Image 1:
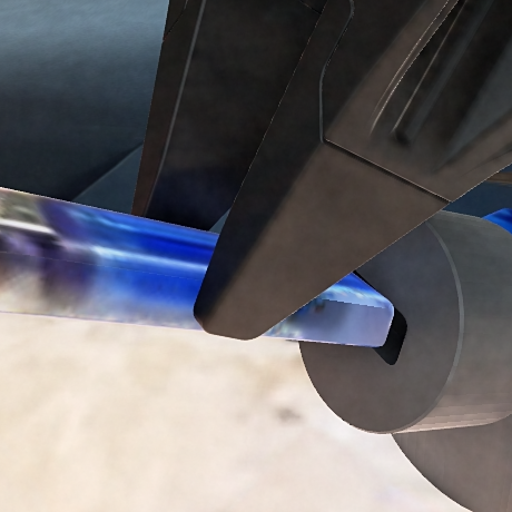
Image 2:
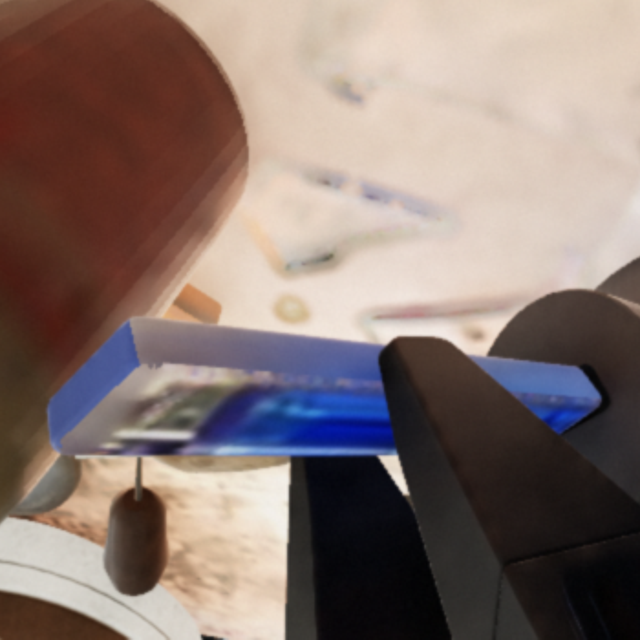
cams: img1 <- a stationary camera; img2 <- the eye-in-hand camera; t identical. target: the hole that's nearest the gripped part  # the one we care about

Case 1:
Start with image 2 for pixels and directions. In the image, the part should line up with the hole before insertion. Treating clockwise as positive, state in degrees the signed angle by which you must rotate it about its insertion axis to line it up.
+4°
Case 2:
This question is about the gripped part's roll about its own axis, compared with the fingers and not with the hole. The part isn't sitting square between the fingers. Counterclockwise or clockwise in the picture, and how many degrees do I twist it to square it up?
Clockwise, 2°
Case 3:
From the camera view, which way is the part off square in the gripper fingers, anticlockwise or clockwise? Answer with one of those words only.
anticlockwise
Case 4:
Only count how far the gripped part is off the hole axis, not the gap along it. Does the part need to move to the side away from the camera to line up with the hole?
Yes
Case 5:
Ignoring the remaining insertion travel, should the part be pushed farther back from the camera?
Yes.
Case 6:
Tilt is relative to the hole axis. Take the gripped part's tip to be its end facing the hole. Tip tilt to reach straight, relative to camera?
2° toward the camera.
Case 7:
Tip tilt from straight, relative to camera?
2° away from the camera.
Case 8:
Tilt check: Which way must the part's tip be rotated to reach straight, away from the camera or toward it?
The tip must be rotated 2° toward the camera.
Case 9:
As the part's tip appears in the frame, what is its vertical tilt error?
Tip tilted up
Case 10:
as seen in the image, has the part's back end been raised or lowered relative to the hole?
it's been lowered.
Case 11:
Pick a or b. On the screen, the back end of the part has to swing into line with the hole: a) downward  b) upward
b
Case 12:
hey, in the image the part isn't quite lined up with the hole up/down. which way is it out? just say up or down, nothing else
down
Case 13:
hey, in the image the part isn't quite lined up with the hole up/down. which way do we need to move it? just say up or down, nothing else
up
